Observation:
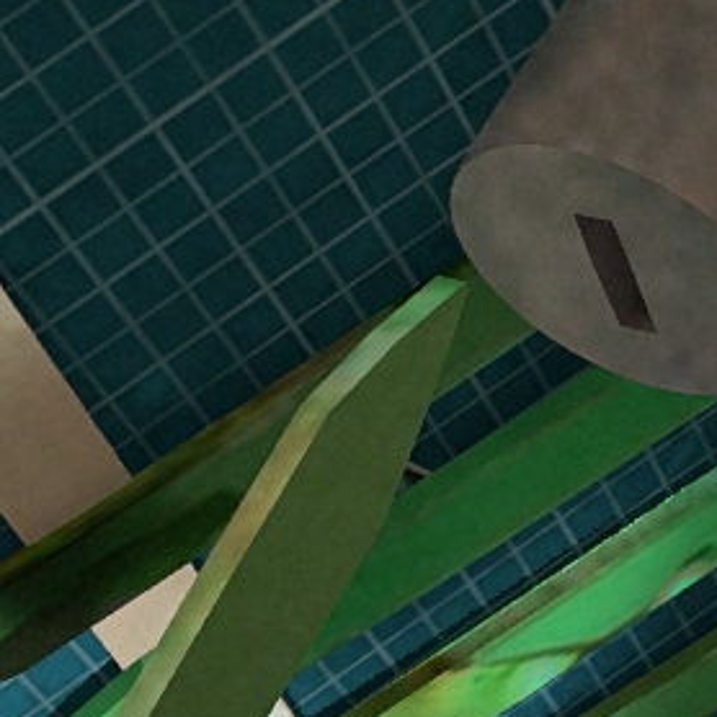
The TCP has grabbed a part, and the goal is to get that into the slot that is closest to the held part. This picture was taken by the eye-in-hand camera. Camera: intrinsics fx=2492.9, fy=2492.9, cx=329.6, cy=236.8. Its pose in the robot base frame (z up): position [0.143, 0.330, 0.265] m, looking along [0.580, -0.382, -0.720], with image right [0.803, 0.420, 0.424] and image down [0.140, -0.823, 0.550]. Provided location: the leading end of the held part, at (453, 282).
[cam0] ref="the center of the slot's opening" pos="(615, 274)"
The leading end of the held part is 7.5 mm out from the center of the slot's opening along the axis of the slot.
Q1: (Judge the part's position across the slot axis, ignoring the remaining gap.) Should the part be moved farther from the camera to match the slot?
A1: Yes
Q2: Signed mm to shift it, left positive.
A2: -8.3 mm
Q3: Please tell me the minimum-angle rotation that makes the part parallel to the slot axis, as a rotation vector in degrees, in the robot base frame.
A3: [1, 0, 1]
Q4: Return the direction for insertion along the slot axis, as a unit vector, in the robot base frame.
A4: [0.56, 0.64, -0.53]
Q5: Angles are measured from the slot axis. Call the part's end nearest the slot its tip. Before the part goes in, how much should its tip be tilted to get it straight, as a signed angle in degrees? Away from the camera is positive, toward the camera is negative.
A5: -1.8°
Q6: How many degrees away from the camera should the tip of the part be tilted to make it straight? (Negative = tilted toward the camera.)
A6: -1.8°
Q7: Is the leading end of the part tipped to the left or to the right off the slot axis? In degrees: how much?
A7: left, 0.2°
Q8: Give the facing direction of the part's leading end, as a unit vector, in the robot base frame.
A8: [0.57, 0.62, -0.54]
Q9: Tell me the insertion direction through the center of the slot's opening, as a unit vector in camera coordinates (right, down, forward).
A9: [0.49, -0.74, 0.46]
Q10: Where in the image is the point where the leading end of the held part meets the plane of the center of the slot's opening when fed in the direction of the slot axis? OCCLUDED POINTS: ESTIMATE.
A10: (509, 194)
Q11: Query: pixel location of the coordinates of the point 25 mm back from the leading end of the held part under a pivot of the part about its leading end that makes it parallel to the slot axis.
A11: (246, 611)
